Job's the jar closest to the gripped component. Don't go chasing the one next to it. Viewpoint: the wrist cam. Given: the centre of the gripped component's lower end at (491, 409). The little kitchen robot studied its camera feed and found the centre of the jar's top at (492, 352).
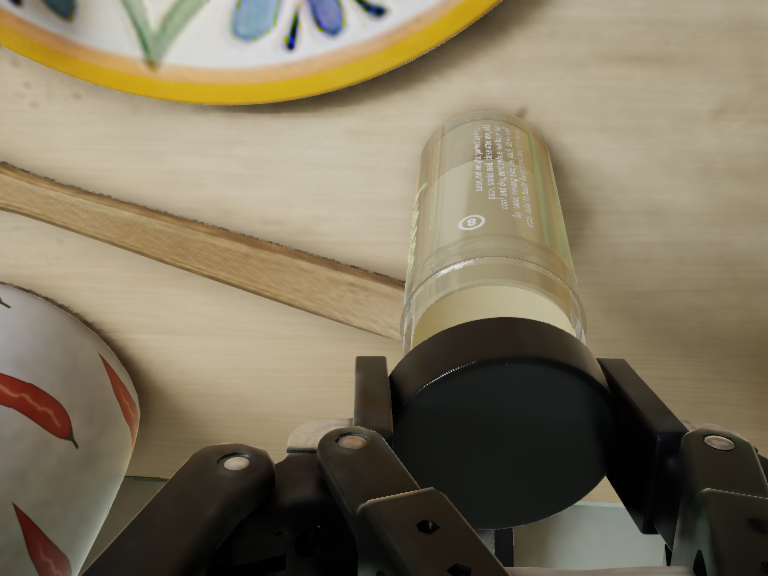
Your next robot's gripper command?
Tilt the gripped component's tail end 8° left and 3° away from the camera, pivoting on its leading end. Shift the gripped component 0.0009 m right and 0.0038 m away from the camera. Then slide it straight on.
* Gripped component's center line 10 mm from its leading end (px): (499, 441)
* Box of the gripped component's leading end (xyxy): [377, 316, 605, 487]
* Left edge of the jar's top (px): (402, 355)
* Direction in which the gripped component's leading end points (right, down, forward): [-0.05, -0.54, 0.84]
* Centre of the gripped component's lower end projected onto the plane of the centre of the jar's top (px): (488, 340)
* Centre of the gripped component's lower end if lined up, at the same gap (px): (496, 420)
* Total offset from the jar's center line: 0.0039 m
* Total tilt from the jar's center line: 9°
